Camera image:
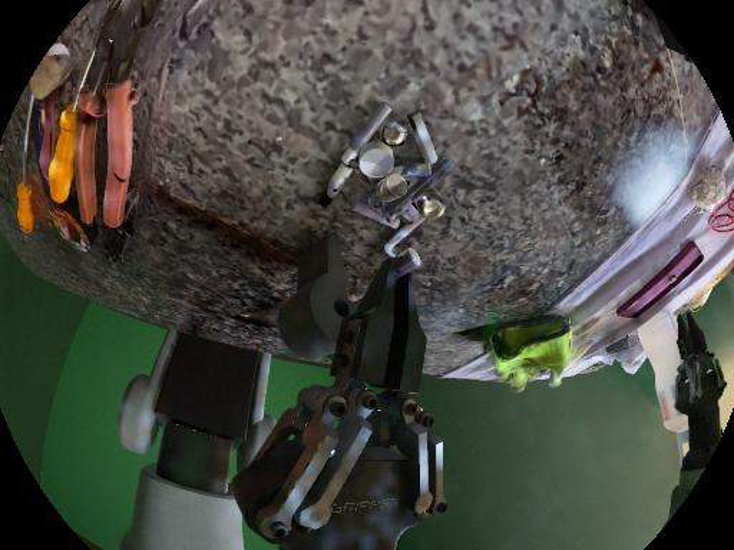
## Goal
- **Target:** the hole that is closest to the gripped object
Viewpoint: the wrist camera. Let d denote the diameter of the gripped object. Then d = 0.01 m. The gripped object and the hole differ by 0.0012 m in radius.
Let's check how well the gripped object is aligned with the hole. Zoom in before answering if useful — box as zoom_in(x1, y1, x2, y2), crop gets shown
zoom_in(270, 220, 420, 370)
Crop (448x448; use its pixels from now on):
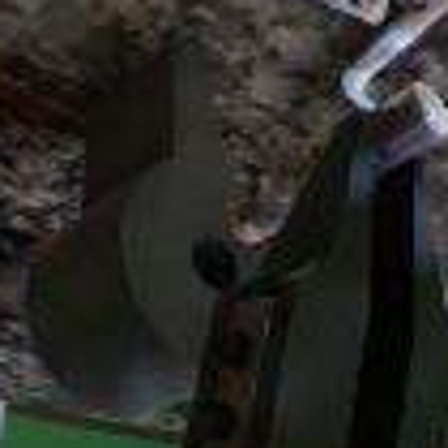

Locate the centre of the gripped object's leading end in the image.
(241, 219)

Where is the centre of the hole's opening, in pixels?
(215, 263)

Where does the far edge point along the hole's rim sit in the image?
(232, 253)

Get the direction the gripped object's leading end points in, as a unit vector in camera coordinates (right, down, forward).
[-0.72, 0.43, 0.55]

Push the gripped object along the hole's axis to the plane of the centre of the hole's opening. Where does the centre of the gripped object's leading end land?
(193, 247)

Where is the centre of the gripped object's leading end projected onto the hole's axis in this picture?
(263, 236)

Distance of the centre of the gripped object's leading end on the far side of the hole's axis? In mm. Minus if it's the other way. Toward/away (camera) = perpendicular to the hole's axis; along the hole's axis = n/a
-3

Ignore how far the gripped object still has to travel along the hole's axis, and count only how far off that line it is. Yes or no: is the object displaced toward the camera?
Yes

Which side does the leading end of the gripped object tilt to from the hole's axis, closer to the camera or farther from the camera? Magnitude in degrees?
Closer, 1°
